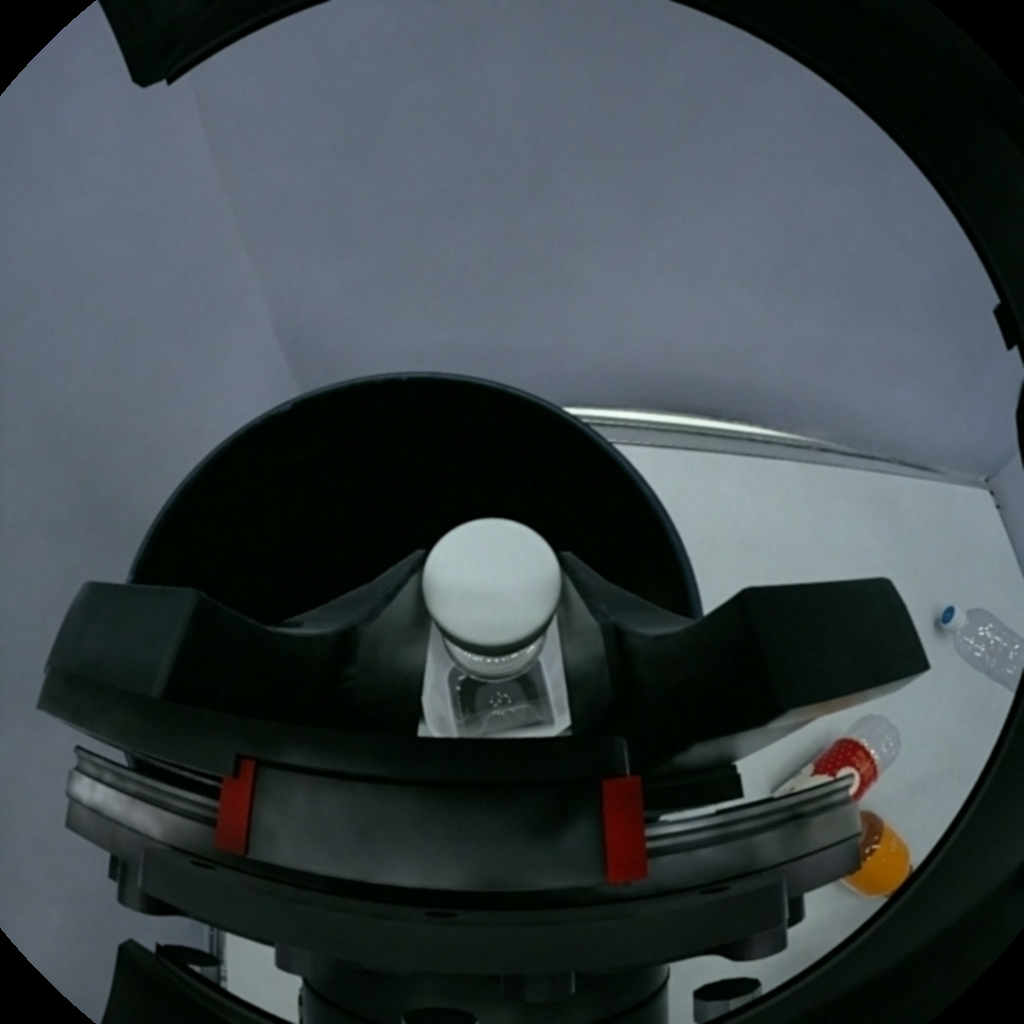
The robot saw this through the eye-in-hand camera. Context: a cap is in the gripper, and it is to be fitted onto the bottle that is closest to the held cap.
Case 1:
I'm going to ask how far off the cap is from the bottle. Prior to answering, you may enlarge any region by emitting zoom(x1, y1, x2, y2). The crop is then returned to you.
zoom(360, 500, 610, 750)
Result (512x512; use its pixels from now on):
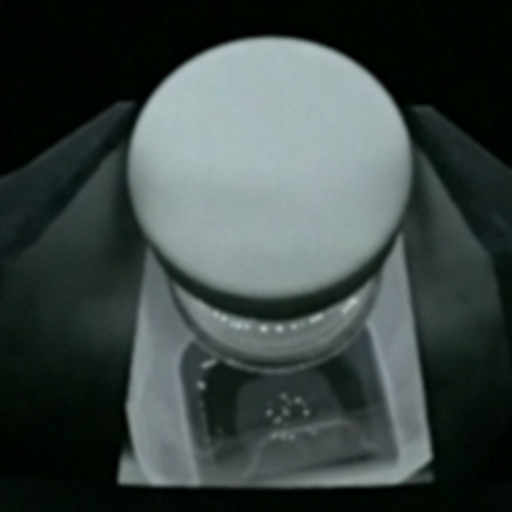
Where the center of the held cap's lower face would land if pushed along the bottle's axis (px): (275, 242)
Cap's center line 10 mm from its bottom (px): (269, 165)
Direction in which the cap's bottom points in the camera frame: [-0.01, 0.53, 0.85]
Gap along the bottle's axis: 23.6 mm
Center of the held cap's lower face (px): (271, 191)
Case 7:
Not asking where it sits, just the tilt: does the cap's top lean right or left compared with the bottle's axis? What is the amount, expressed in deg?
Right, 0.1°
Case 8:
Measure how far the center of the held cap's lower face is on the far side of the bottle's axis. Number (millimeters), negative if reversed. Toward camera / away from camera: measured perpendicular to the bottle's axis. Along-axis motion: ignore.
-1.6
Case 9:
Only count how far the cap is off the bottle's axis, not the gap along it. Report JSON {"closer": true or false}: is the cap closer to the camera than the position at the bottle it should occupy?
{"closer": true}
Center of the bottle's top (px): (270, 234)
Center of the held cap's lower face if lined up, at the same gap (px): (265, 182)
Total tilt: 0.1°
